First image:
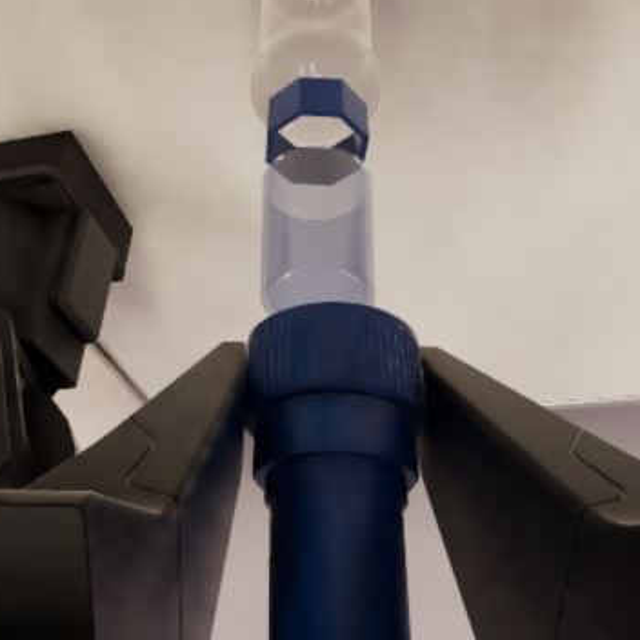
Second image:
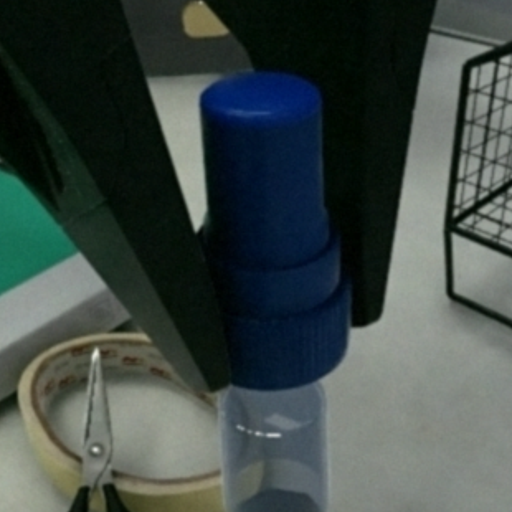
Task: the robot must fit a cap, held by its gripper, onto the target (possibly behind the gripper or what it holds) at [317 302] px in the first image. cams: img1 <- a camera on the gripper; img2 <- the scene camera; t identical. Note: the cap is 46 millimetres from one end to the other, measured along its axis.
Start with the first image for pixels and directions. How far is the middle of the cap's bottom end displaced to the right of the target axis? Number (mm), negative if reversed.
2.3
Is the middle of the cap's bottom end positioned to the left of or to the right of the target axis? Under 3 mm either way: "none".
none
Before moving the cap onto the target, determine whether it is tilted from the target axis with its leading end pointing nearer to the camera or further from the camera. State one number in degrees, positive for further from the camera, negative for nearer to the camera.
0.7
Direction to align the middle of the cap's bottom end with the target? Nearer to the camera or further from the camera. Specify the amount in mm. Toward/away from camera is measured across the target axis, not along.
Further, 2.4 mm
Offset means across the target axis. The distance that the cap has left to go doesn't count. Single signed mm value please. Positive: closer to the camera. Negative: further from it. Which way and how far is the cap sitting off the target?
2.4
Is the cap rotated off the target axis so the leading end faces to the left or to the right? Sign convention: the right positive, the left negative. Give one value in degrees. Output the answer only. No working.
-0.2
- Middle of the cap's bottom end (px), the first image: [331, 348]
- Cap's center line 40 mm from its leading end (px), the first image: [338, 624]
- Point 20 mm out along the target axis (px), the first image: [318, 408]
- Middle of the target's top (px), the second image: [272, 396]
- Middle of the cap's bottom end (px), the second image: [271, 341]
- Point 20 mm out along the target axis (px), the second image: [268, 310]
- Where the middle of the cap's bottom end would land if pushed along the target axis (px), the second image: [273, 385]
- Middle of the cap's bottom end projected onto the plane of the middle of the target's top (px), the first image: [330, 294]
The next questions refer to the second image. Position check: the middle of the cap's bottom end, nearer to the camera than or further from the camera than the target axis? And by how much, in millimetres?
Further, 3.3 mm
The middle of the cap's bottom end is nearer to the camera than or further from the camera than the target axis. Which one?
Further
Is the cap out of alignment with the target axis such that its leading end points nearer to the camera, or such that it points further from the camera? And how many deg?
Nearer, 0.7 deg
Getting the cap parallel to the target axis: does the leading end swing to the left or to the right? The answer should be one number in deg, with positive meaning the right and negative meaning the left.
-0.3
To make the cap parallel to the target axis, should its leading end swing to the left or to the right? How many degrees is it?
Left, 0.3 deg
